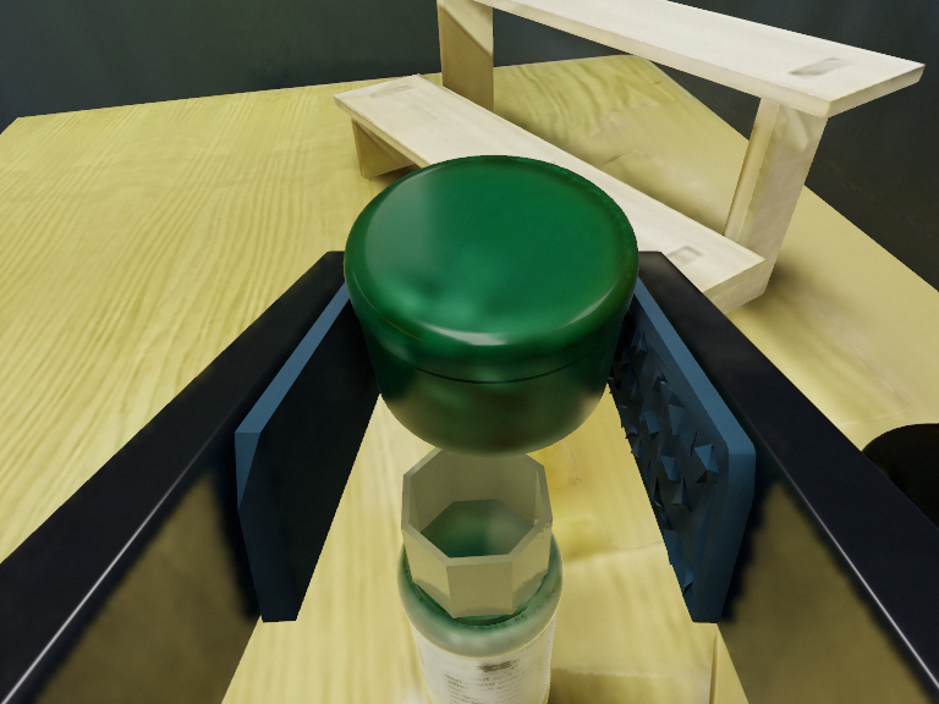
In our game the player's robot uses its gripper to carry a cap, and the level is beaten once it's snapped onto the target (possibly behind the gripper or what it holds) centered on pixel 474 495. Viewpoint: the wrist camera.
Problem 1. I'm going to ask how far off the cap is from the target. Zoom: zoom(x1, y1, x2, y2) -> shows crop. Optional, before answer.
zoom(260, 110, 790, 640)
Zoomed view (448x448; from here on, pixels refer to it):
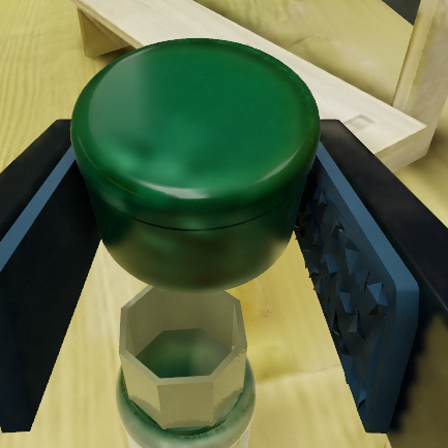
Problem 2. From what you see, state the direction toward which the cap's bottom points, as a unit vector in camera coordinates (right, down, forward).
[0.04, 0.61, 0.79]
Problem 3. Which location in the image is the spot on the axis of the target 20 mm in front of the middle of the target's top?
(177, 264)
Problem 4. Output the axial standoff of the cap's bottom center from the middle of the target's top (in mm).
33.1
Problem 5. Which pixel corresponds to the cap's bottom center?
(195, 207)
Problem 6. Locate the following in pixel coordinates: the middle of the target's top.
(180, 325)
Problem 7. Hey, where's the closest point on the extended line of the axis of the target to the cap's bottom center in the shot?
(174, 215)
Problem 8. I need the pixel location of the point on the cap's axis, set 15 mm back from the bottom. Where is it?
(194, 147)
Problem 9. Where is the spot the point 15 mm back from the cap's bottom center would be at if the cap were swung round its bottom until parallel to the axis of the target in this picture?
(193, 136)
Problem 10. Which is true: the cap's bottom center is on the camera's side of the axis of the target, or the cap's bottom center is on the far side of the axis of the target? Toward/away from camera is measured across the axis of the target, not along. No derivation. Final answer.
Far side
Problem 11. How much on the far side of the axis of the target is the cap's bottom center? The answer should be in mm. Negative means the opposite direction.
1.8
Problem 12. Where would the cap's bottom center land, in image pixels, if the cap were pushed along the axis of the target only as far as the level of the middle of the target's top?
(197, 317)
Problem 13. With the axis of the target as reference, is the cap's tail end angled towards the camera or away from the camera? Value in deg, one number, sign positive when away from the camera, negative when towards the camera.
-10
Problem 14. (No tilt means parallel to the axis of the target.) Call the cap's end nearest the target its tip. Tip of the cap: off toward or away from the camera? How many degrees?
Away, 10°
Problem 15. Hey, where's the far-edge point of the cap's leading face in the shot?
(191, 137)
